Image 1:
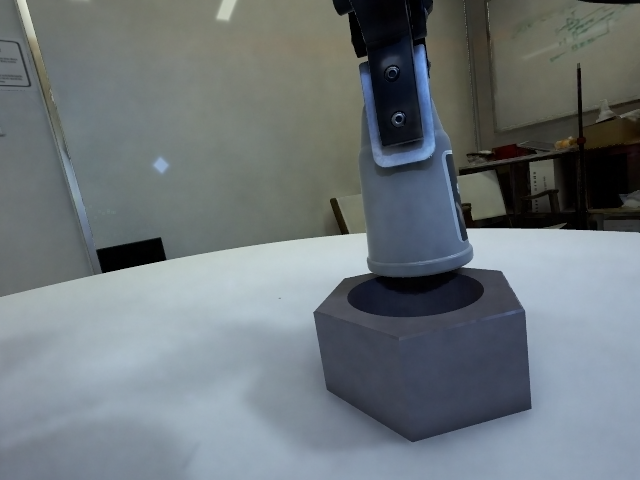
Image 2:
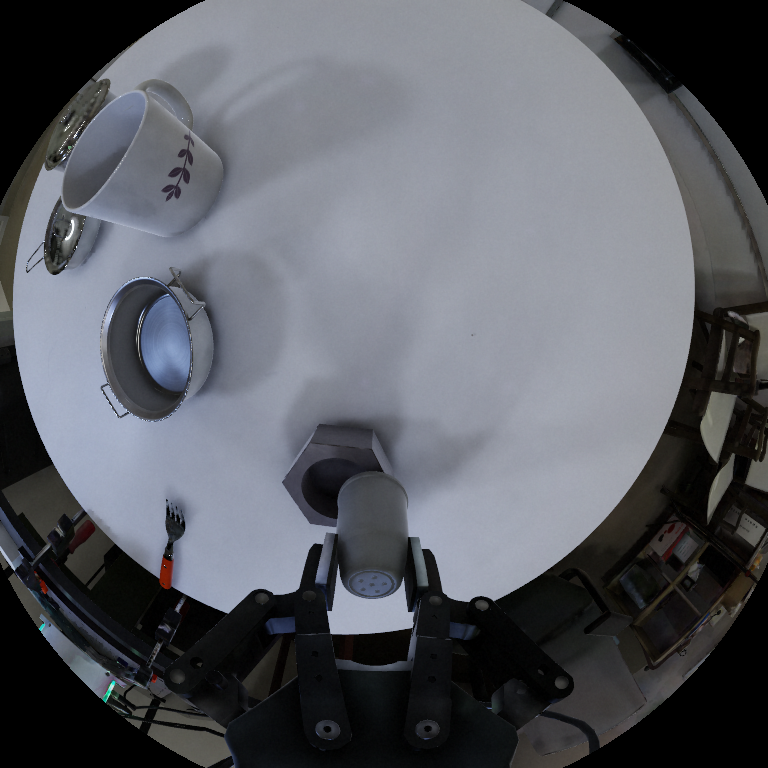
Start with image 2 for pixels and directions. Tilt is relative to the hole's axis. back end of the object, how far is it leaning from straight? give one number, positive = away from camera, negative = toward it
-2°
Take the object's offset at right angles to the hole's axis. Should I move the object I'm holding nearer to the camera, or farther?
I should move it nearer.
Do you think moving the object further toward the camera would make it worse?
No
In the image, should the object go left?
Yes
